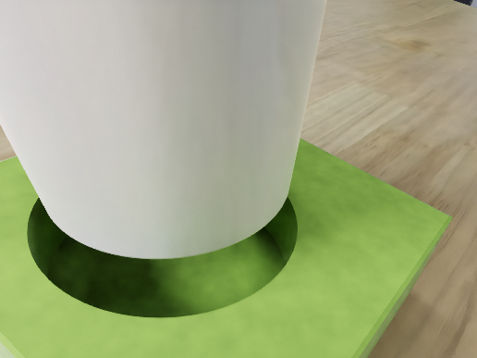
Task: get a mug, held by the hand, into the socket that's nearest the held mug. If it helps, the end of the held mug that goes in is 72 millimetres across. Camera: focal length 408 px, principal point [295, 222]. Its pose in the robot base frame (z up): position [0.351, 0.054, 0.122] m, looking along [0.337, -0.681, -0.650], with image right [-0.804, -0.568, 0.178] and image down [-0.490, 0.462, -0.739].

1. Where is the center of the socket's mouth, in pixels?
[173, 212]
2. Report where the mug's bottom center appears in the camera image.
[174, 178]
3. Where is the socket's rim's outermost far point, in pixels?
[172, 144]
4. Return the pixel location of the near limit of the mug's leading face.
[176, 262]
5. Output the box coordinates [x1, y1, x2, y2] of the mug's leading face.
[45, 122, 288, 262]
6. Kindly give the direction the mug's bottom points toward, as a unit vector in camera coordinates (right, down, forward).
[-0.10, 0.75, 0.66]
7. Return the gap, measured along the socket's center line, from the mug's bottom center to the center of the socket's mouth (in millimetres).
5
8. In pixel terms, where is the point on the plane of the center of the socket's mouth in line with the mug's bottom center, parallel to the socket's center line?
[175, 192]
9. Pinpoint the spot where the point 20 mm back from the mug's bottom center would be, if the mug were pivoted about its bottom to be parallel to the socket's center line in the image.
[173, 117]
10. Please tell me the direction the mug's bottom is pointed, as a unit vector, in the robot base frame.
[-0.07, -0.05, -1.00]
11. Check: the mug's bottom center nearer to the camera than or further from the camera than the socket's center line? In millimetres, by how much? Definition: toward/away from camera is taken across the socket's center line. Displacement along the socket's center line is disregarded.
9 mm further
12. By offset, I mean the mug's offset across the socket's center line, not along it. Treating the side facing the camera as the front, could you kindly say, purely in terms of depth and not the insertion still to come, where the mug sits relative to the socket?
Behind it
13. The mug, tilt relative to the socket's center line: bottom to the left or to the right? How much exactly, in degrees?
5° right
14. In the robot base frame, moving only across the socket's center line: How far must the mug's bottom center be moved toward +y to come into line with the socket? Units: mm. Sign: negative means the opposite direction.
7
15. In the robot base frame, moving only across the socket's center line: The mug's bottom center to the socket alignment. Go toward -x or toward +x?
-x
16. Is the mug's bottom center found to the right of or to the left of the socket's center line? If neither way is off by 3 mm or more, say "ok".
ok
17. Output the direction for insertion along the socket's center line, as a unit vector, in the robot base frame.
[0.00, 0.00, -1.00]
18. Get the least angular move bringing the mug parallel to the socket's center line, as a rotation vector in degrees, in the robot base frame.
[3, -4, 0]
